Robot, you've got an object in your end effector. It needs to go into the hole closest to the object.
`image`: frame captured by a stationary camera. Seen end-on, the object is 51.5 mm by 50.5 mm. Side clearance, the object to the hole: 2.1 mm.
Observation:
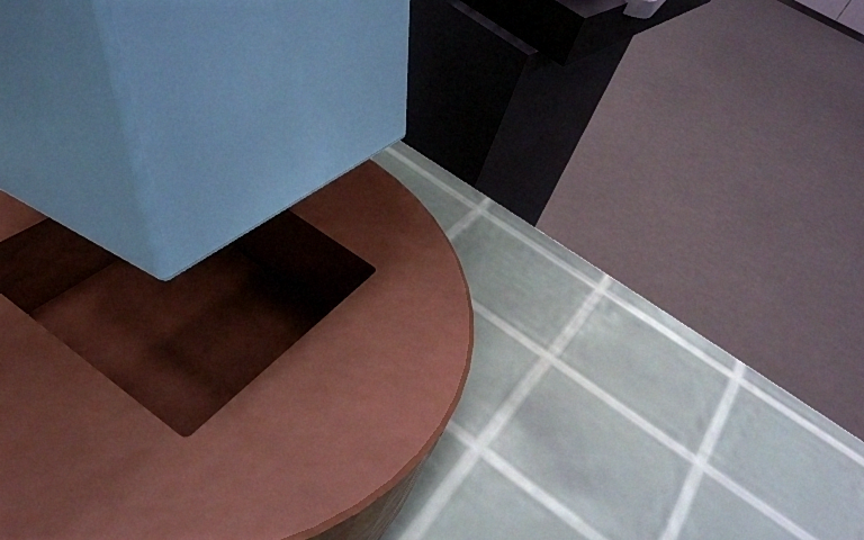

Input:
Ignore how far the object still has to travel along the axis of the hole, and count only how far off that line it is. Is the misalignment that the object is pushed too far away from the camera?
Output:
No
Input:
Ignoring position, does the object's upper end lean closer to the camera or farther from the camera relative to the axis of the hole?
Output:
Farther
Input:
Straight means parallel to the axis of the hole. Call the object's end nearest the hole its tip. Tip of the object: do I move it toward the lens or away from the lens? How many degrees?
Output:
Away from the lens, 10°
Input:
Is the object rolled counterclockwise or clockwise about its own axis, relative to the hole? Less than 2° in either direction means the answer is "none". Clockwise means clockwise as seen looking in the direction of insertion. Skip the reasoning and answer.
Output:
Clockwise
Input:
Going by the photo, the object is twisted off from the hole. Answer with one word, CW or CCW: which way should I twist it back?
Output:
CCW
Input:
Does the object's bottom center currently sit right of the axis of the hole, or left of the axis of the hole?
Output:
Left
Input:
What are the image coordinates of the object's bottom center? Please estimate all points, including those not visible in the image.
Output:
x=190, y=148
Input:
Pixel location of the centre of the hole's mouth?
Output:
x=190, y=265
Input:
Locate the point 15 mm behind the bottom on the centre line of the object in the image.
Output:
x=174, y=58
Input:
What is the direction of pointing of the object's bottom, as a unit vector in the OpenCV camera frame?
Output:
[-0.05, 0.79, 0.61]
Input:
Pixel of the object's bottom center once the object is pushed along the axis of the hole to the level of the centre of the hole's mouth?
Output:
x=185, y=282
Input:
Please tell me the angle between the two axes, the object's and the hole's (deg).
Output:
15
